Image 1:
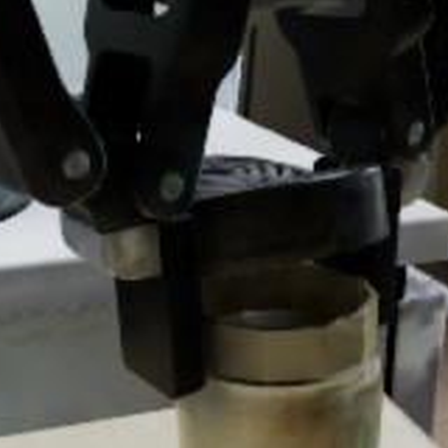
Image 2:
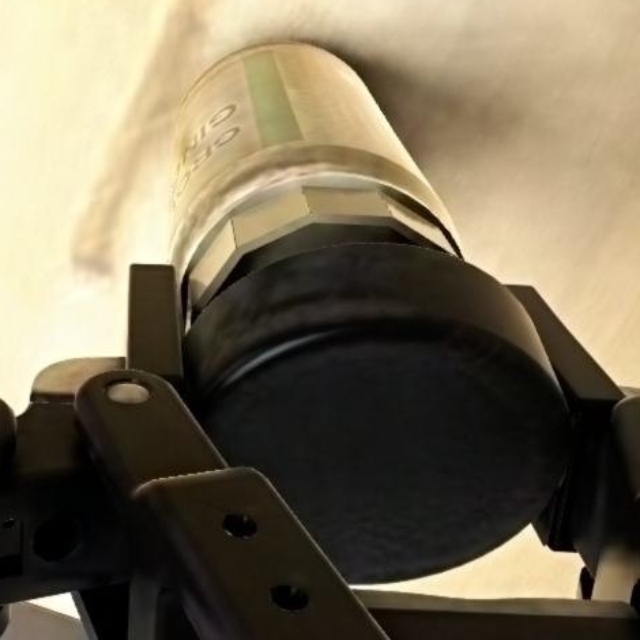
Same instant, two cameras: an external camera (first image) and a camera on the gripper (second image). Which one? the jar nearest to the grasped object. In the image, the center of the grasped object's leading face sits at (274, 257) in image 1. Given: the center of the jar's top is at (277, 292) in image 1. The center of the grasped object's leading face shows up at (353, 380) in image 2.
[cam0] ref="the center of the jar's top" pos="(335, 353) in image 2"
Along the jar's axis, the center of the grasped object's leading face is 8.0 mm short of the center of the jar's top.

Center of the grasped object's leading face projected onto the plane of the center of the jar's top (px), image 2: (343, 352)
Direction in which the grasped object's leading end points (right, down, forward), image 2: [0.02, -0.54, 0.84]
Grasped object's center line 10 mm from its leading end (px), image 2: (364, 437)
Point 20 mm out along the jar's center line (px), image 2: (360, 431)
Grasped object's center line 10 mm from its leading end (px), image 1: (266, 210)

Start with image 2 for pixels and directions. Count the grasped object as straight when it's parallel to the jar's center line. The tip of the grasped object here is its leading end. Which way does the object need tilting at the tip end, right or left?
Left

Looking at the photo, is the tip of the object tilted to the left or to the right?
To the right.

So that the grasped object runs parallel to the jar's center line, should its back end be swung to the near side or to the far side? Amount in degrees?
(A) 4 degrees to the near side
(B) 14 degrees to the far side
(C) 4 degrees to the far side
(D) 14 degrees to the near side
D

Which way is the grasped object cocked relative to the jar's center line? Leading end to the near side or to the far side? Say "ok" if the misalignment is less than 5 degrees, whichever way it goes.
Near side
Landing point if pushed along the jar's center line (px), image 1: (274, 293)

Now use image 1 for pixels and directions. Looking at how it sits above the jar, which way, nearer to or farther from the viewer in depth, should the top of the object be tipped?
Toward the viewer

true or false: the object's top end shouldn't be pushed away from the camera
true
